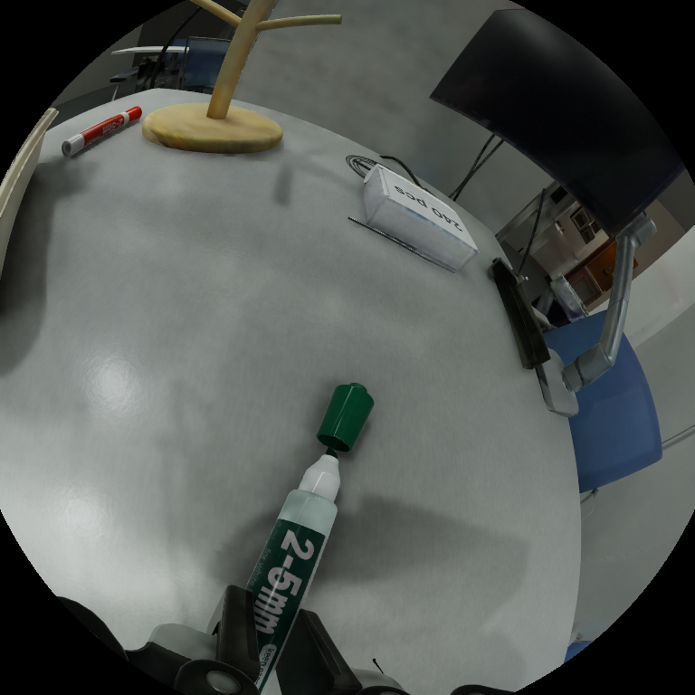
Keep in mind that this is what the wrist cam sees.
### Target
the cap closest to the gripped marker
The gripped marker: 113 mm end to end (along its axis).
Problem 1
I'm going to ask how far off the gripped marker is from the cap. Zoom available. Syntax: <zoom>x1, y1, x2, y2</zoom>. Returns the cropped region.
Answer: <zoom>250, 410, 370, 530</zoom>
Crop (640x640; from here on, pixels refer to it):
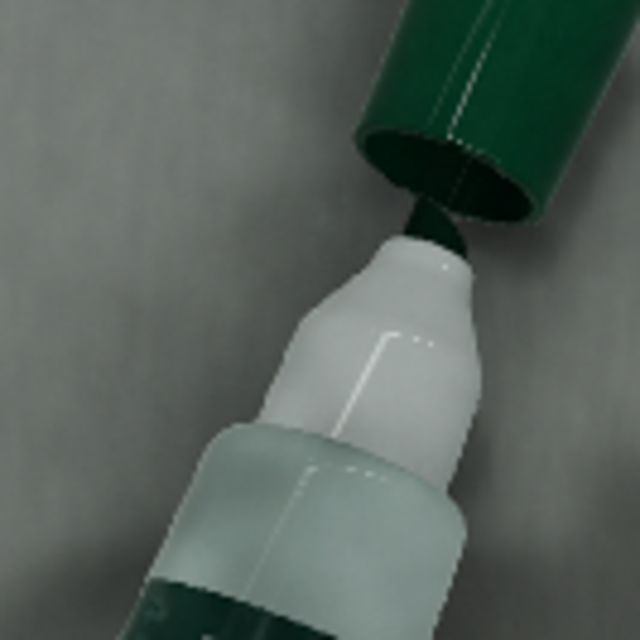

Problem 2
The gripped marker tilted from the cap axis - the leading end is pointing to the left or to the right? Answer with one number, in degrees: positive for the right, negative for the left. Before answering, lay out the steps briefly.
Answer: Leading end at (435, 203)
30 mm back along its center line: (283, 584)
If it were straight, that would be at (260, 582)
The difference has a component of 21.3 px to the right
At about 15.89 px/mm, that's 21.3 / 15.89 = 1.3 mm
Its tail end leans asin(1.3 / 30) = 2° that way, so its leading end points to the left
Answer: -2

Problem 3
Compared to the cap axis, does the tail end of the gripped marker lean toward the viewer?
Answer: Yes
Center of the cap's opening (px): (447, 178)
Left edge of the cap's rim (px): (363, 141)
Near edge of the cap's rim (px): (459, 150)
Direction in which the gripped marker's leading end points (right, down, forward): [0.28, -0.60, 0.75]
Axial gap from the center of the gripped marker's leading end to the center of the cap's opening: 3.1 mm
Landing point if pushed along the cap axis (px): (451, 167)
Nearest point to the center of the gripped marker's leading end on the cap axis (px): (431, 214)
